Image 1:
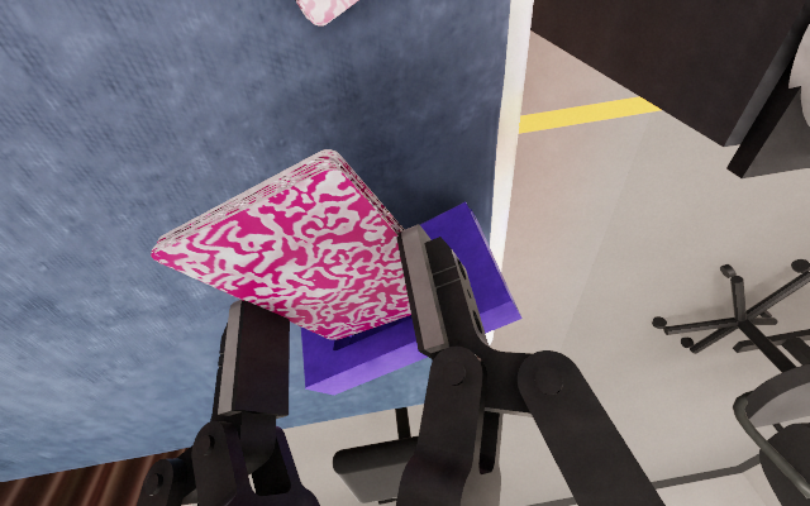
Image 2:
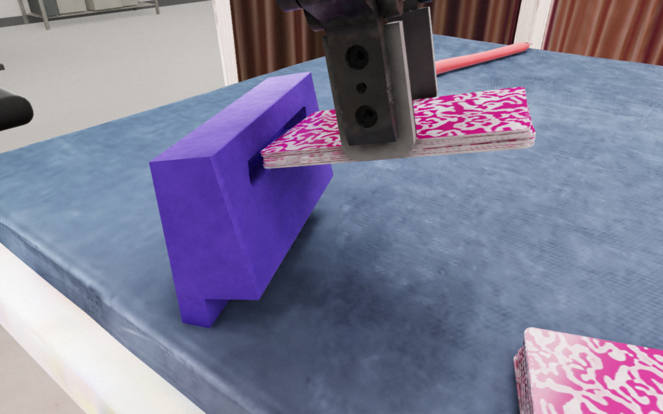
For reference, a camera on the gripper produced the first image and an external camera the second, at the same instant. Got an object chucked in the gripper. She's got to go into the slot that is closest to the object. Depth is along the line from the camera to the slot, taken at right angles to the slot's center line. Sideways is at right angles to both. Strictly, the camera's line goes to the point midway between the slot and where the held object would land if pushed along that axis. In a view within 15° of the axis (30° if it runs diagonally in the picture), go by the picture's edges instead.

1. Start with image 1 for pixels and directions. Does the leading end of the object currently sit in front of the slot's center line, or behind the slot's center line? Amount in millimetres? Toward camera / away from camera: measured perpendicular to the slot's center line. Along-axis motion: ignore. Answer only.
in front, 2.9 mm
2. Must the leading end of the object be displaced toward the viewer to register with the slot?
no
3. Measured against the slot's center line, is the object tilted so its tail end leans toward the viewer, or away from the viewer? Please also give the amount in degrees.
toward, 1 degree
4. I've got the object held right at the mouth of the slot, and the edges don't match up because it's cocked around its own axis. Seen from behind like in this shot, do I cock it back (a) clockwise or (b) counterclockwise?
b
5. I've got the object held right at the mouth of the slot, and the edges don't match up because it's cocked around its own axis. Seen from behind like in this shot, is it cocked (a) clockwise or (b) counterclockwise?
a
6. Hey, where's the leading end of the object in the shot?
(393, 316)
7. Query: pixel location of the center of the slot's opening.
(392, 315)
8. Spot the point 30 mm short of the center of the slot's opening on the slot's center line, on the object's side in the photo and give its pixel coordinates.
(356, 292)
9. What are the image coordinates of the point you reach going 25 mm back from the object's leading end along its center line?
(363, 296)
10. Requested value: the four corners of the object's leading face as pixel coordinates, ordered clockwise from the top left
(339, 330), (451, 289), (454, 300), (340, 340)
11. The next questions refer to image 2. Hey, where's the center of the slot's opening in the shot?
(282, 141)
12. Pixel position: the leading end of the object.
(288, 136)
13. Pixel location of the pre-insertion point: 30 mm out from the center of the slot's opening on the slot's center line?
(353, 134)
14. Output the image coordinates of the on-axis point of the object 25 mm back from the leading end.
(348, 130)
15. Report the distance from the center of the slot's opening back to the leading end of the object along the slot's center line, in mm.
3.9 mm
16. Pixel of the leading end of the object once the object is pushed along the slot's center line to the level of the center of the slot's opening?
(279, 137)
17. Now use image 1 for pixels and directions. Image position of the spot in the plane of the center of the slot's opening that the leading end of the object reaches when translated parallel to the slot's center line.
(397, 318)
